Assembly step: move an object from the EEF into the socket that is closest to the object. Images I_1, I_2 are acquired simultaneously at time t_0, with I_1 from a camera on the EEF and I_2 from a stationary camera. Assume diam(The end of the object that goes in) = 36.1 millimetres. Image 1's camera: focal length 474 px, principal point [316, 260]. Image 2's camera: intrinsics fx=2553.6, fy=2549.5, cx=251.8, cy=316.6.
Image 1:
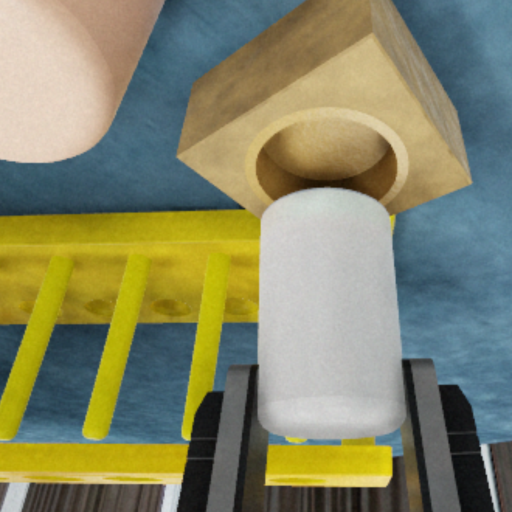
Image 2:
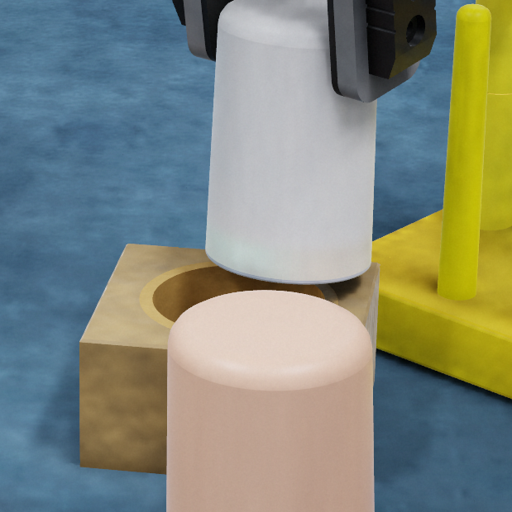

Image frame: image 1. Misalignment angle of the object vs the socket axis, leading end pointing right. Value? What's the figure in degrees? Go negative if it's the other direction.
-1
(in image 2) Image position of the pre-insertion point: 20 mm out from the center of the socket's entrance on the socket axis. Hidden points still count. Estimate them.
[240, 212]
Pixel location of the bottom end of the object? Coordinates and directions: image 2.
[288, 257]
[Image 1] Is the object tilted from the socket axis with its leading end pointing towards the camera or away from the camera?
towards
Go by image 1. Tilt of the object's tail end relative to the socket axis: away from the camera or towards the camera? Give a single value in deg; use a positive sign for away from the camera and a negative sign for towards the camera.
5
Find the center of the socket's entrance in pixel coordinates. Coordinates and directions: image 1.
[326, 173]
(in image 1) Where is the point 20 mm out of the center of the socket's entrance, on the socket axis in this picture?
[326, 236]
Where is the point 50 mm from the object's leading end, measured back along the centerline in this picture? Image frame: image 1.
[328, 408]
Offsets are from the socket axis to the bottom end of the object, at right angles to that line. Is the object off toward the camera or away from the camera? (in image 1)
away from the camera
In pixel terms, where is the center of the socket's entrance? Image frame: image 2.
[238, 299]
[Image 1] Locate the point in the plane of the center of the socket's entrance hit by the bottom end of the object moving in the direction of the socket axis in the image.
[325, 209]
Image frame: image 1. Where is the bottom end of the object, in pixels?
[325, 225]
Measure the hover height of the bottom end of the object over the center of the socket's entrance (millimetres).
5.5 mm
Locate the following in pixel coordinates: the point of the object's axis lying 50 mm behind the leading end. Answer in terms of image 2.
[306, 32]
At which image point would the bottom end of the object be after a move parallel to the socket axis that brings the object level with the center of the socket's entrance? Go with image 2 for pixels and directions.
[287, 280]
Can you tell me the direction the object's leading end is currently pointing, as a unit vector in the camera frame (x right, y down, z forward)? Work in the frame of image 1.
[-0.01, -0.89, 0.46]
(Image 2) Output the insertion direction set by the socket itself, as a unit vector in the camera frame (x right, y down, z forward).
[-0.02, 0.91, 0.41]
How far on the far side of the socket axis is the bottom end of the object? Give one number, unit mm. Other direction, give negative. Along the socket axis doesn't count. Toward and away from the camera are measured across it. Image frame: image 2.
10.9
